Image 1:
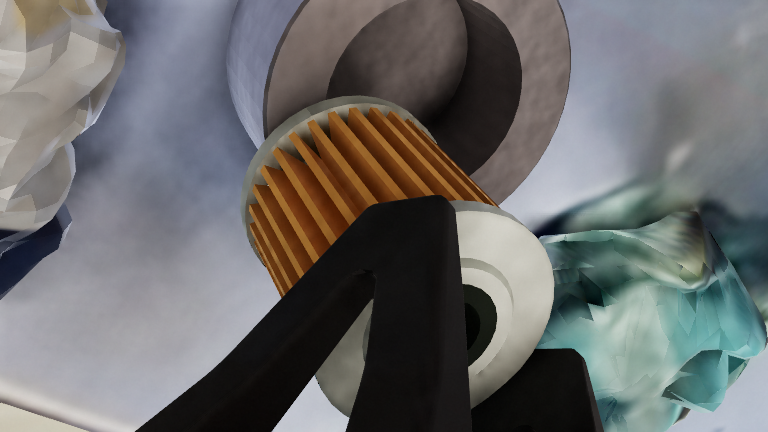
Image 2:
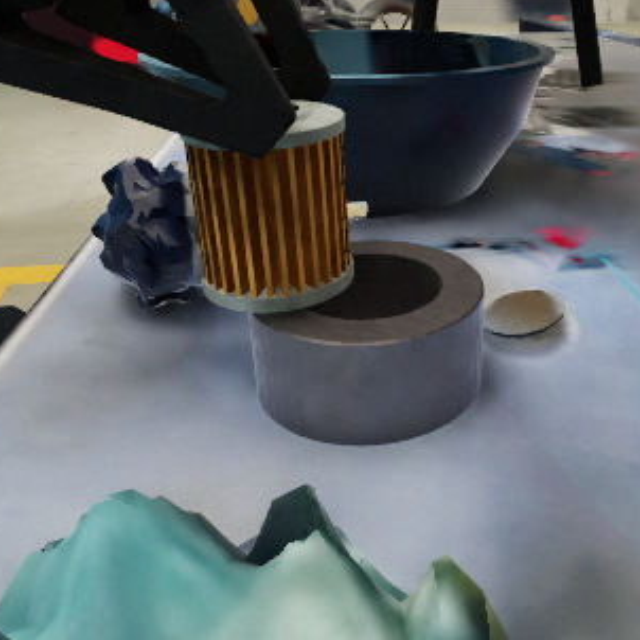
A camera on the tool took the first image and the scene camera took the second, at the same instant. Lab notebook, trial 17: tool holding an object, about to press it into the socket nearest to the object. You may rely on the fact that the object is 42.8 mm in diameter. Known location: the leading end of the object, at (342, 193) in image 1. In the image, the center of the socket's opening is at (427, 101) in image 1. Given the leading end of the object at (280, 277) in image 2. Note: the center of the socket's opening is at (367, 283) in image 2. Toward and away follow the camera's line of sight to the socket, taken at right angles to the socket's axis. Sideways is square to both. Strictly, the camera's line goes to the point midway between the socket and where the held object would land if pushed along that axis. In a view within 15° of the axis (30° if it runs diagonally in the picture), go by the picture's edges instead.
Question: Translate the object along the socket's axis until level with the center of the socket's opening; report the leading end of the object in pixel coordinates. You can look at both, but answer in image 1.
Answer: (339, 188)

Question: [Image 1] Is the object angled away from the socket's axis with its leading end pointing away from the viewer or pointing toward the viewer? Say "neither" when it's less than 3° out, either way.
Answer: neither

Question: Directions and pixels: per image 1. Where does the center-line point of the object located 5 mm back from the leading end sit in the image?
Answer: (351, 204)

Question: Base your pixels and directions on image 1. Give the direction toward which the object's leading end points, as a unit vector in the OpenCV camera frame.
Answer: [-0.37, -0.48, 0.80]

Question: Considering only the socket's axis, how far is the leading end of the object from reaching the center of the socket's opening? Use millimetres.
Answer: 2 mm

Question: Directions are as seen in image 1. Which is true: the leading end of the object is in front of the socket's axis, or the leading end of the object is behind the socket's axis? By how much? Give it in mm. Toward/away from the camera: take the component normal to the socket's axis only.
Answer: behind, 1 mm

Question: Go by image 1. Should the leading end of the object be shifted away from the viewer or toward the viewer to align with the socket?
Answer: toward

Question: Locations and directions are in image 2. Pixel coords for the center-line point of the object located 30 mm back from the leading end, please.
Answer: (269, 179)

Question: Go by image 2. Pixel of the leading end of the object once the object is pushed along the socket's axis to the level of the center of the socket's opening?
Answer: (280, 283)

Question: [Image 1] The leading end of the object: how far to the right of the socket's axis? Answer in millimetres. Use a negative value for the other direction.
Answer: -26

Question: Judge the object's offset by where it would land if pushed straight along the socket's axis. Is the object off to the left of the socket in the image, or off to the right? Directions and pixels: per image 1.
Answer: It's off to the left.

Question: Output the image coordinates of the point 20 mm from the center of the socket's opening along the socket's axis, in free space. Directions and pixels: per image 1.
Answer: (470, 140)

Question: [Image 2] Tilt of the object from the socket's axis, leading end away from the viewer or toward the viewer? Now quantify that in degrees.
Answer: 0°
